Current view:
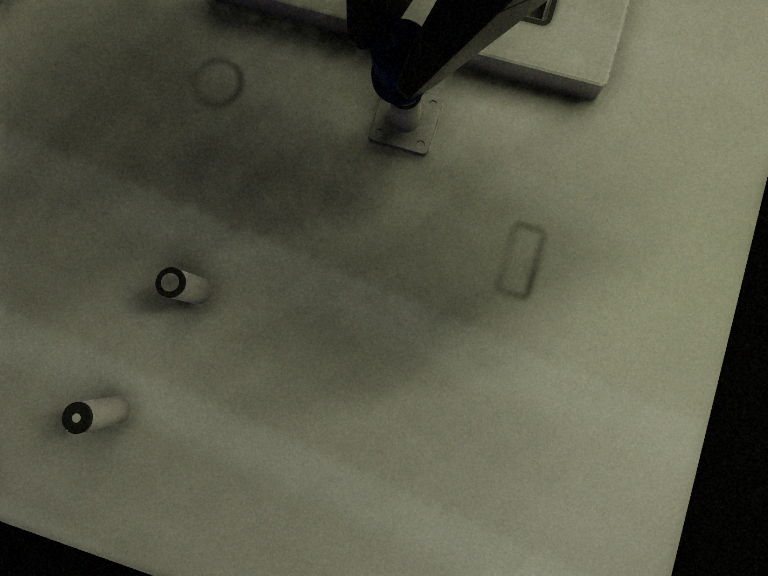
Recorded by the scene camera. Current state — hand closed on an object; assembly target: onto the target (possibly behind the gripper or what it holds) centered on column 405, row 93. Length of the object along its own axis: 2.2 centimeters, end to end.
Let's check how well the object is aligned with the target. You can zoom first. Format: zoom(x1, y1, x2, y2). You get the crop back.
zoom(320, 0, 470, 150)
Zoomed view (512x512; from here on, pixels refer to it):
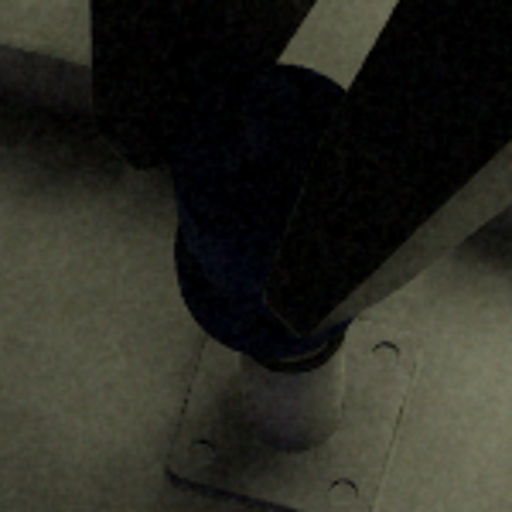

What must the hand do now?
Move the object 1.2 mm to the right and 1.4 mm nearer to the camera. Then push it straight on.

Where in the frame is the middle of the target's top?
(291, 317)

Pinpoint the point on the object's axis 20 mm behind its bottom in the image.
(271, 109)

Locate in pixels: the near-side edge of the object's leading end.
(277, 361)

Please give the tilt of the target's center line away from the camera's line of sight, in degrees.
26°

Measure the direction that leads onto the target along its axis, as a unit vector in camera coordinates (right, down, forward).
[0.05, 0.12, 0.99]

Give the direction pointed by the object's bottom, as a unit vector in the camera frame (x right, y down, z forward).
[0.04, 0.10, 0.99]

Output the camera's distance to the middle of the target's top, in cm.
14.8 cm

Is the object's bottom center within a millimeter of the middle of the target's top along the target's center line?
no

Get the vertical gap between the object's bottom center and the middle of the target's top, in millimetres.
5.2 mm

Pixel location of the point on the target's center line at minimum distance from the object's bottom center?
(291, 283)

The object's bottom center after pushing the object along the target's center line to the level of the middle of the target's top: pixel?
(276, 300)

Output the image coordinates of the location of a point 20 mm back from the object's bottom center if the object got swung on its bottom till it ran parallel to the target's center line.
(270, 104)
